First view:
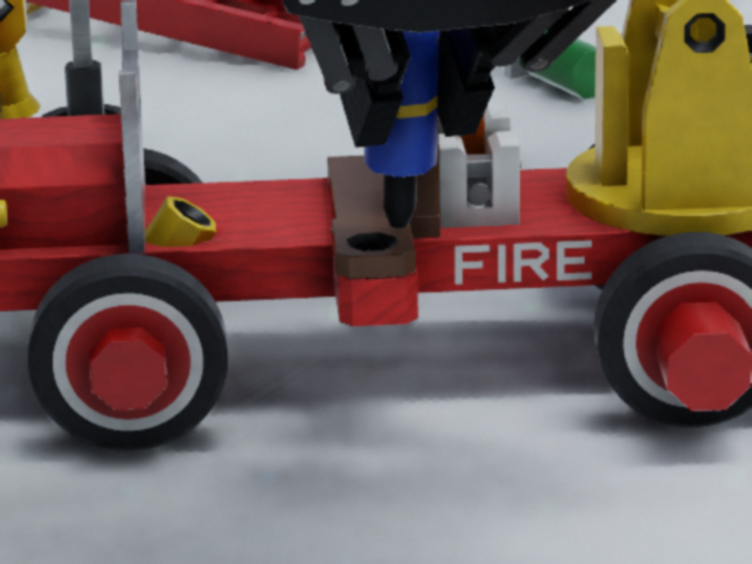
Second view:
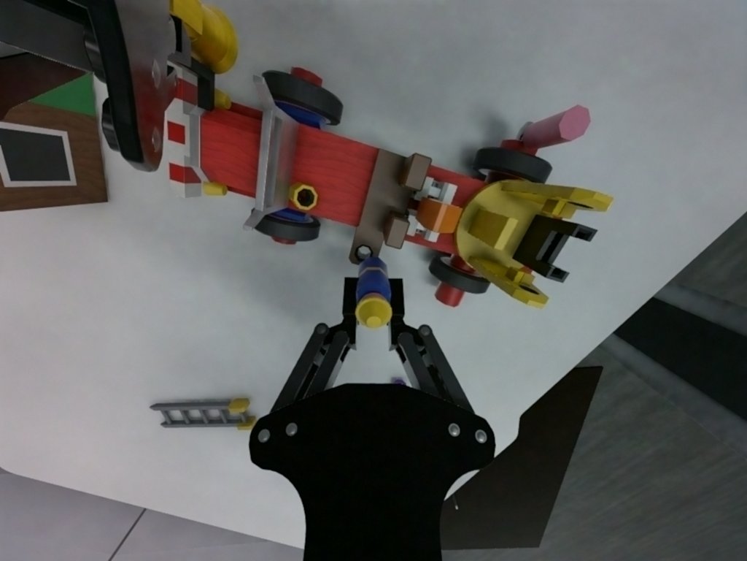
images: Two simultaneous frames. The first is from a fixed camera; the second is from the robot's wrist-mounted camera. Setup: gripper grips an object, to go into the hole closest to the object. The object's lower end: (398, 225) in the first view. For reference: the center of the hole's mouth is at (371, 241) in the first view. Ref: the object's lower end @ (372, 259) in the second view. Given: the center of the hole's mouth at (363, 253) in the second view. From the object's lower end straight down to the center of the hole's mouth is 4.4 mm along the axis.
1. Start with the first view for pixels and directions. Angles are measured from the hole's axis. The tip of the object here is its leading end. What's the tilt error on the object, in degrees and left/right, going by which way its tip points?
2° left
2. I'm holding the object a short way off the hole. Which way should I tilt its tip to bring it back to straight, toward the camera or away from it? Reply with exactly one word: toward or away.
toward
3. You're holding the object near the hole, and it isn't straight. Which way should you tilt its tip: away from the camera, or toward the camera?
toward
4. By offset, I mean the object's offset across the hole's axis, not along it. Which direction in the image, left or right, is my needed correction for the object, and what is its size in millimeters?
Left, 6.6 mm
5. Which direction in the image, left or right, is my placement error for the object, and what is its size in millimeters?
Right, 6.6 mm
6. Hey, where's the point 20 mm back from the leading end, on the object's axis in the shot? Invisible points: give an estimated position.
(400, 147)
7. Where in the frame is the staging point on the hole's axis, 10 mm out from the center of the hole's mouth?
(370, 203)
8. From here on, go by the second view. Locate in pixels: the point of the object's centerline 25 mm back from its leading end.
(373, 276)
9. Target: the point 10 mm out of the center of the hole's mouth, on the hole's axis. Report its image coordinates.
(363, 258)
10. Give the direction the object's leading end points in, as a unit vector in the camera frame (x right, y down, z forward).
[-0.01, -0.44, 0.90]
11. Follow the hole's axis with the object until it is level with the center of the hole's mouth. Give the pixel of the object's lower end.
(372, 257)
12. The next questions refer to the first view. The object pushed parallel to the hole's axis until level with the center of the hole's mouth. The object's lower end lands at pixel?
(399, 242)
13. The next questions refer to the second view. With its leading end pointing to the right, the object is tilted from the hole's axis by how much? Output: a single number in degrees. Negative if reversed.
-1
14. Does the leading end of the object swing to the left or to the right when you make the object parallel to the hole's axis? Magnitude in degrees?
1° right
